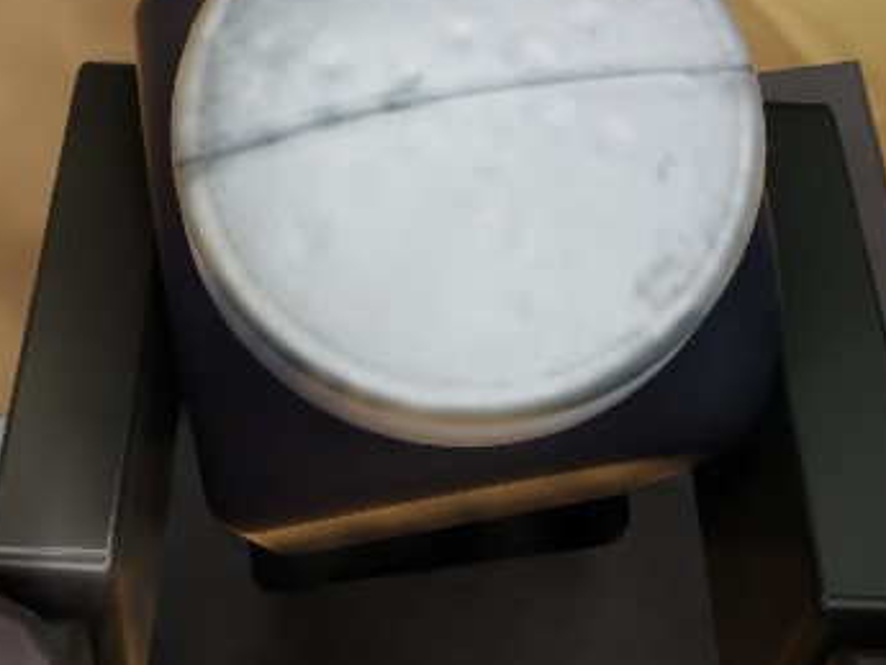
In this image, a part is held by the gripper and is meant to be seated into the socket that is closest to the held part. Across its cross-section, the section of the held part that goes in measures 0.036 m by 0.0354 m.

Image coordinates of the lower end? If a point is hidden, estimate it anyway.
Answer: [419, 334]
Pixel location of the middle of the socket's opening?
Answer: [409, 373]
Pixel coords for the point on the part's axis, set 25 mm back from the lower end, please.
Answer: [439, 281]
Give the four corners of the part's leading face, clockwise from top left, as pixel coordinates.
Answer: [203, 186], [563, 125], [646, 490], [263, 561]
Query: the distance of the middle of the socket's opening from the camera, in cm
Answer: 15.5 cm
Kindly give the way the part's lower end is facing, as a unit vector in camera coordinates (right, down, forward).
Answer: [-0.02, 0.27, 0.96]
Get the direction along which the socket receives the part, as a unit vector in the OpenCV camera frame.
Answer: [0.00, 0.29, 0.96]
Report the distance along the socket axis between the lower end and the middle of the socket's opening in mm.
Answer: Unclear from nearly end-on: probably 9 to 25 mm. A look from the side would settle it.
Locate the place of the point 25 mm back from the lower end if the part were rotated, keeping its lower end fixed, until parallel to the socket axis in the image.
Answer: [432, 275]
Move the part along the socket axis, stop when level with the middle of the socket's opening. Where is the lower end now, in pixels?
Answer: [414, 357]
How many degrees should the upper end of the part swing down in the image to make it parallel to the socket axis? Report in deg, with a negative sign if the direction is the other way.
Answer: -1
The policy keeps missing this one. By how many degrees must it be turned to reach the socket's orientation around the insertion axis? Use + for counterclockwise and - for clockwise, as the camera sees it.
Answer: -3°
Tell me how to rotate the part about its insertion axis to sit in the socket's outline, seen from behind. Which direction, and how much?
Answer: Clockwise, 3 degrees
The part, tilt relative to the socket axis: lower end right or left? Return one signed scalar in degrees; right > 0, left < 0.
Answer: -1
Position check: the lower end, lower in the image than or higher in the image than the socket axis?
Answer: Higher
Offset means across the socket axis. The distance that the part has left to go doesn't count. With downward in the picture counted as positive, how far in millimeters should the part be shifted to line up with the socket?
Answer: +1.6 mm
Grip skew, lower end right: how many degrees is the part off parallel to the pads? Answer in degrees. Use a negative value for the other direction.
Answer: 0
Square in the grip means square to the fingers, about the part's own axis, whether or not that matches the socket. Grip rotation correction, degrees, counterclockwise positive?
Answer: -13°
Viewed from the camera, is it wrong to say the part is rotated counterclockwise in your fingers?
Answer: No
